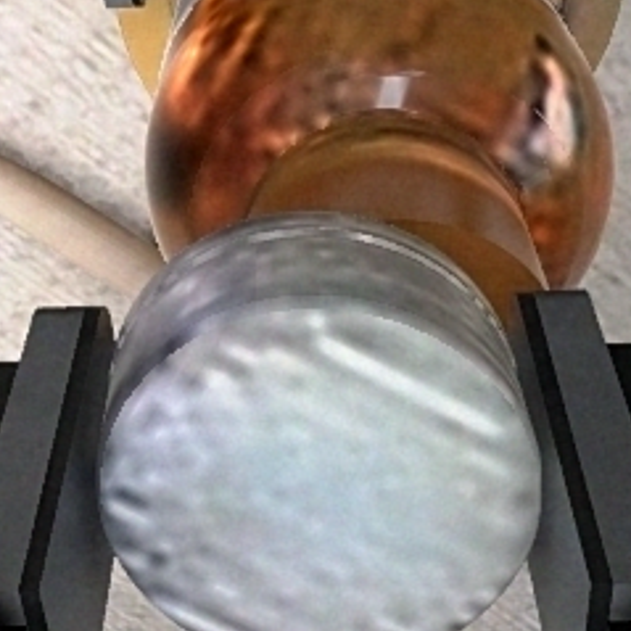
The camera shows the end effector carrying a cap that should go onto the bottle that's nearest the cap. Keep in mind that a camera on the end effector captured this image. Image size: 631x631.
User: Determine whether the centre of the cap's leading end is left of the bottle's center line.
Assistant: yes
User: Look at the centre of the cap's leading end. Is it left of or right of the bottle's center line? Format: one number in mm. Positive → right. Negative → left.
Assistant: -9
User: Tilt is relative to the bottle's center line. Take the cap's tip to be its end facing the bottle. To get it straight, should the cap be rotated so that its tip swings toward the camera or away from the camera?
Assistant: Toward the camera
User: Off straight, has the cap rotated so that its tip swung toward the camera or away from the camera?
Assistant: Away from the camera
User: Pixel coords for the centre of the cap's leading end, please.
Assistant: (310, 392)
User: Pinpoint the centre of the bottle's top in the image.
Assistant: (398, 362)
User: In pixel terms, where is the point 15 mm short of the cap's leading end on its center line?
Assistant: (310, 480)
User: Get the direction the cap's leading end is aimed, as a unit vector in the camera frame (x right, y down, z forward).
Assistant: [0.08, -0.39, 0.92]
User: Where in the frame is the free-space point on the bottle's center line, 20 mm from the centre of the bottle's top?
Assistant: (408, 488)
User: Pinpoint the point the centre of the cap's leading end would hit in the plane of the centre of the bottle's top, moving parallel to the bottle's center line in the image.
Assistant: (311, 360)
